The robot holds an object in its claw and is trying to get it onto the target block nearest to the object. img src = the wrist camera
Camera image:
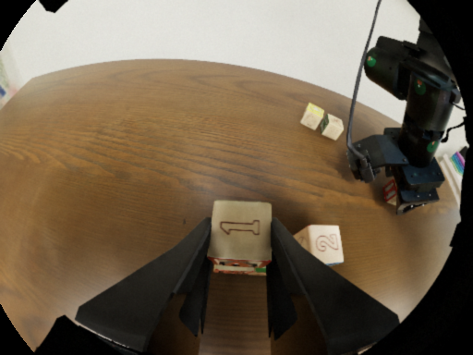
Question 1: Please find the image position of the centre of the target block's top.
[236, 252]

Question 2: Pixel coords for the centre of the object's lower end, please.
[240, 243]

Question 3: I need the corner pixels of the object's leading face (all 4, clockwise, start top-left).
[219, 219], [264, 222], [263, 267], [214, 264]

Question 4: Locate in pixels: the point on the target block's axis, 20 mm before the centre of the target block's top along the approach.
[240, 246]

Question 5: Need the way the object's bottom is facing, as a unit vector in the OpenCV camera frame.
[0.00, 0.55, 0.83]

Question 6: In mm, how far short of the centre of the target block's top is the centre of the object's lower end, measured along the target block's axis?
Unclear from nearly end-on: probably 26 to 42 mm. A look from the side would settle it.

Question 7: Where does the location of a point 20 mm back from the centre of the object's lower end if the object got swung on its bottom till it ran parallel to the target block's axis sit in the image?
[247, 234]

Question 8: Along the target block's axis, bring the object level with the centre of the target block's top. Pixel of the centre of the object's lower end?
[233, 252]

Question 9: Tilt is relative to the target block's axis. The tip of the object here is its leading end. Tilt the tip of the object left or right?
Left

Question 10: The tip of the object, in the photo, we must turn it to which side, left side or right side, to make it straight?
left

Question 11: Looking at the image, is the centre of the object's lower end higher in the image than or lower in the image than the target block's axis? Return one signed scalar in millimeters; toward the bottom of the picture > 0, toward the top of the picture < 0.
0.0

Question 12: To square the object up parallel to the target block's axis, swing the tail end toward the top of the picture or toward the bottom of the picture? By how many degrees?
0°

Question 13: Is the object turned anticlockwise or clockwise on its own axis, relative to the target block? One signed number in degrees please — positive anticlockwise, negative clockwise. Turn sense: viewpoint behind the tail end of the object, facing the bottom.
-2
